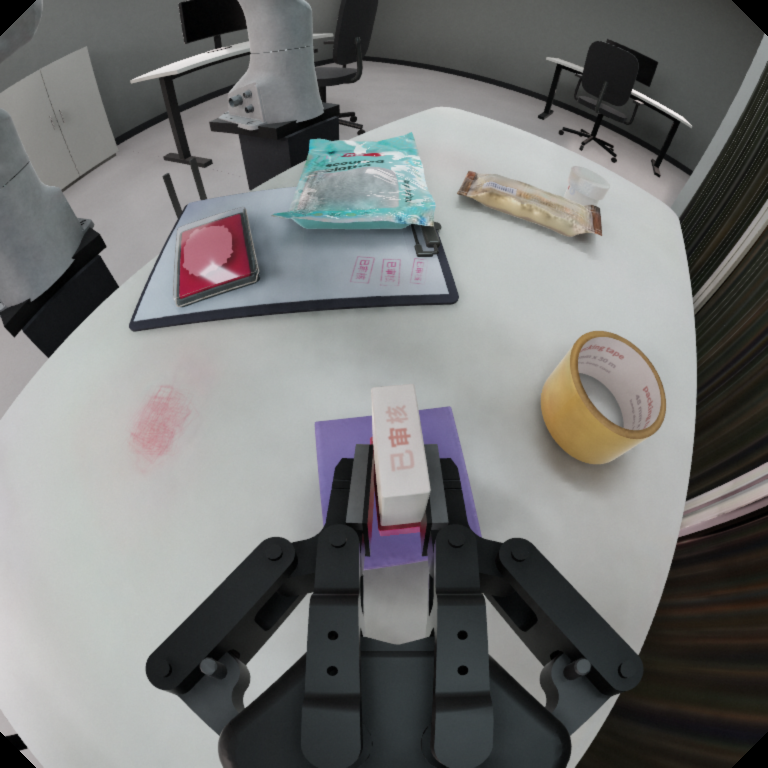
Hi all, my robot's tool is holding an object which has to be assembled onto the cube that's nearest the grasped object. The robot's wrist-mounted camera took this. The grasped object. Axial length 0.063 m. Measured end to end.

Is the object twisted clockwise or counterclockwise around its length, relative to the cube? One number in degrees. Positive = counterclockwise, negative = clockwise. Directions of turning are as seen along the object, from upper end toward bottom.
-3
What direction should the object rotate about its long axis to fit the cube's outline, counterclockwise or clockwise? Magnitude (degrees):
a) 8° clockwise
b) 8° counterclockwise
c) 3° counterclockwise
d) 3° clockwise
c
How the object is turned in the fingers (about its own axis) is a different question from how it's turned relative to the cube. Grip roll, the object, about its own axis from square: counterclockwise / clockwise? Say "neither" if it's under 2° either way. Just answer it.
Counterclockwise
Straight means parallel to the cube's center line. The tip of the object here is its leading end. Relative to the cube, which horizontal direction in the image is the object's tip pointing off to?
Right
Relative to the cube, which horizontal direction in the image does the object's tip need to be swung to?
Left
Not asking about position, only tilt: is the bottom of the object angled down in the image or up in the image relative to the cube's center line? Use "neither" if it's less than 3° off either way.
neither
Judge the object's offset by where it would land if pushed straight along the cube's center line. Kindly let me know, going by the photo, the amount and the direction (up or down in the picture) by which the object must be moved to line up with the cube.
Up, 4.0 mm
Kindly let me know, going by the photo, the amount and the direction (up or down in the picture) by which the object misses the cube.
Down, 4.0 mm
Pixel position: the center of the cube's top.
[395, 484]
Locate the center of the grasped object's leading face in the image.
[396, 491]
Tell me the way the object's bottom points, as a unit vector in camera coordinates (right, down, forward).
[0.02, 0.51, 0.86]
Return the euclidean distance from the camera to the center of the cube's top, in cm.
15.8 cm
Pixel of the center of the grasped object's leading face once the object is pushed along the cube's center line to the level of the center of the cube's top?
[395, 493]
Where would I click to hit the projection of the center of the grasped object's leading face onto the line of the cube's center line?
[396, 482]
